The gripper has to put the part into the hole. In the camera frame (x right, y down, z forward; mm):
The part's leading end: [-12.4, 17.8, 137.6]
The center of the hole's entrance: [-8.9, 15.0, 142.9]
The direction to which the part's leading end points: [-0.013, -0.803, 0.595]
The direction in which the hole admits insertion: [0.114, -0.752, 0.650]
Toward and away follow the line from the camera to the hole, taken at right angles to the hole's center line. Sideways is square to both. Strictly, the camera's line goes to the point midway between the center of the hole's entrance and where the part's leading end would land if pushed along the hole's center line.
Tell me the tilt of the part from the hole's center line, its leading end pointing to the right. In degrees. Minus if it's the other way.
-8
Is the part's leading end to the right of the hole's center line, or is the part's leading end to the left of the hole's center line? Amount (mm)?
left, 3.2 mm
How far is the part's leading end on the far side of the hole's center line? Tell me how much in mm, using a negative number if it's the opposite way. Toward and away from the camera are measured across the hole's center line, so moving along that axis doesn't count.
-1.7
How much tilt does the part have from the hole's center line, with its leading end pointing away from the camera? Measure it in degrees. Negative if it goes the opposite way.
-3
